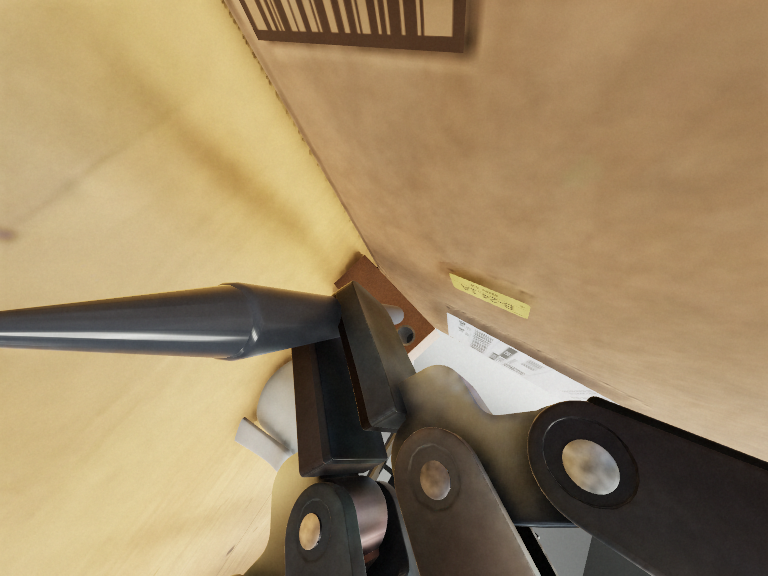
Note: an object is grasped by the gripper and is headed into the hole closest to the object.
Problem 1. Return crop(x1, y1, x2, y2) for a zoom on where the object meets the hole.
crop(360, 280, 460, 380)
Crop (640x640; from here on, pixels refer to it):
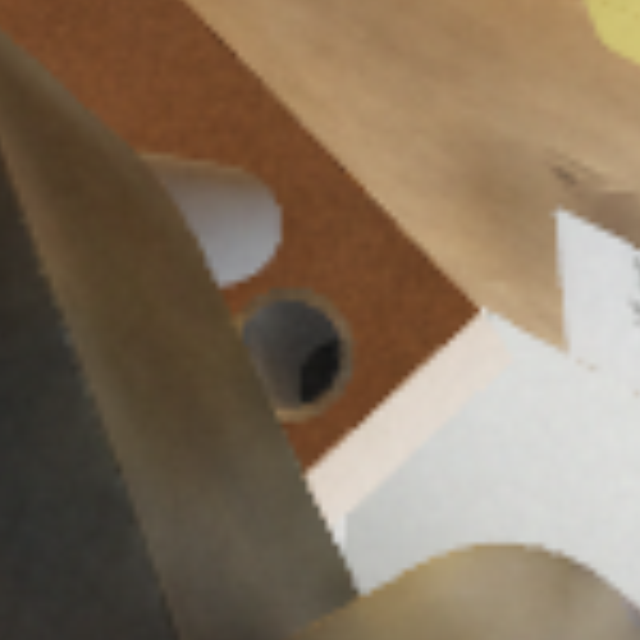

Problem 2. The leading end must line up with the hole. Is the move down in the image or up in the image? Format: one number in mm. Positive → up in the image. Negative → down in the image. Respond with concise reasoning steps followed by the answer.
Leading end at (226, 223), hole at (288, 353)
Gap along the axis ≈ 32.6 mm
Pushed straight in, it lands at (295, 279)
Its miss has a component of 74.2 px up in the image
Scale that way ≈ 8.96 px/mm
Offset = 74.2 / 8.96 = 8.3 mm
=> -8.3

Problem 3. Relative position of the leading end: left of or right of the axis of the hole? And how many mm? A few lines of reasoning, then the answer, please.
Leading end at (226, 223), hole at (288, 353)
Gap along the axis ≈ 32.6 mm
Pushed straight in, it lands at (295, 279)
Its miss has a component of 8.8 px right
Scale that way ≈ 8.78 px/mm
Offset = 8.8 / 8.78 = 1.0 mm
=> 1.0 mm right

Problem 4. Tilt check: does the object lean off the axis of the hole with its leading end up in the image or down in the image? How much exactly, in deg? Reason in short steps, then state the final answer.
Leading end at (226, 223)
10 mm back along its center line: (205, 224)
If it were straight, that would be at (200, 202)
The difference has a component of 22.3 px down in the image
At about 11.14 px/mm, that's 22.3 / 11.14 = 2.0 mm
Its tail end leans asin(2.0 / 10) = 12° that way, so its leading end points up in the image
=> 12° up

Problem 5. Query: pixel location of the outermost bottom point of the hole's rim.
(290, 409)

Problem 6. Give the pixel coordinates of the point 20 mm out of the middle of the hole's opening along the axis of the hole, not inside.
(248, 330)

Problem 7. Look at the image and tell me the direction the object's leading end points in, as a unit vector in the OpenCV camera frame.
[0.23, 0.10, 0.97]

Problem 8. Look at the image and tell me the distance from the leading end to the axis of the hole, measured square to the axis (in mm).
8.3
